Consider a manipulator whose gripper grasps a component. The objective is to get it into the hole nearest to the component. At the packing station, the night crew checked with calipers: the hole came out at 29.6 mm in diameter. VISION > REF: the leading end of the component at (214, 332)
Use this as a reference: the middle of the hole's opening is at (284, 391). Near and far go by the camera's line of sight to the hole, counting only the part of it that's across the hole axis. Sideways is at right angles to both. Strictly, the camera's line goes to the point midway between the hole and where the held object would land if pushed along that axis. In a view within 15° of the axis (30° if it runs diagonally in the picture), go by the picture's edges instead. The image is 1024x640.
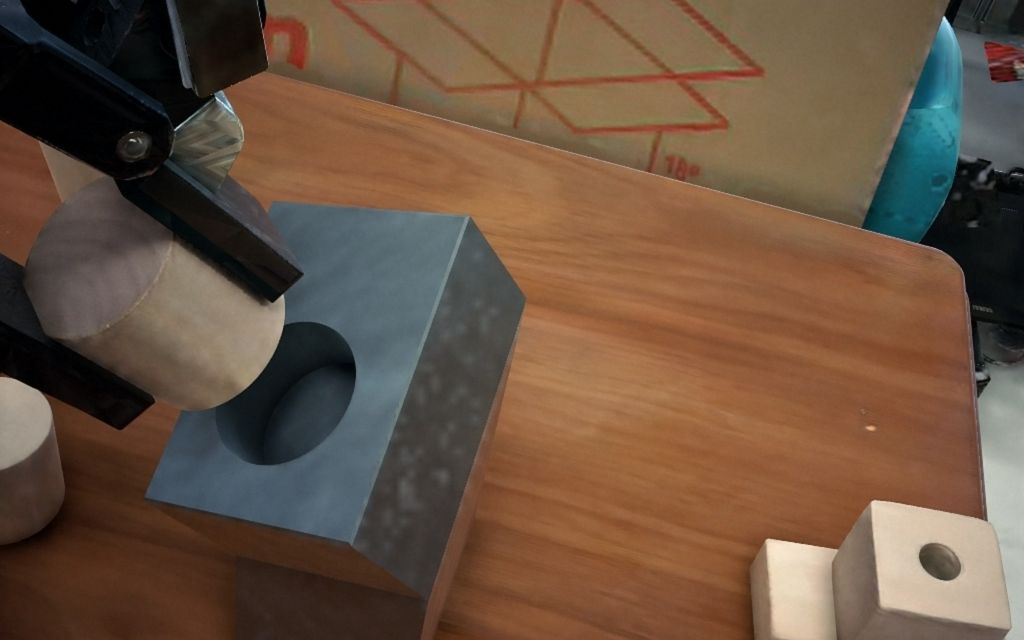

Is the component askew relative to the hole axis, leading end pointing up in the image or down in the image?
up

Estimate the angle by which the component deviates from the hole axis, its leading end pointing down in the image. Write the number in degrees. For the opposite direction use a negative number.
-5

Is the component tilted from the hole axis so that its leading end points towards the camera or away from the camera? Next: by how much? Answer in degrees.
0 degrees
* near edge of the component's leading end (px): (262, 373)
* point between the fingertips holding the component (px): (195, 315)
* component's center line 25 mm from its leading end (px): (116, 269)
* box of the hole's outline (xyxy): [215, 321, 355, 465]
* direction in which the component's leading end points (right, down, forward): [0.40, 0.40, 0.82]
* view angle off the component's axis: 45 degrees
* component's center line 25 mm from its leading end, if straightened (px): (127, 258)
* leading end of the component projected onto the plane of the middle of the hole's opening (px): (283, 391)
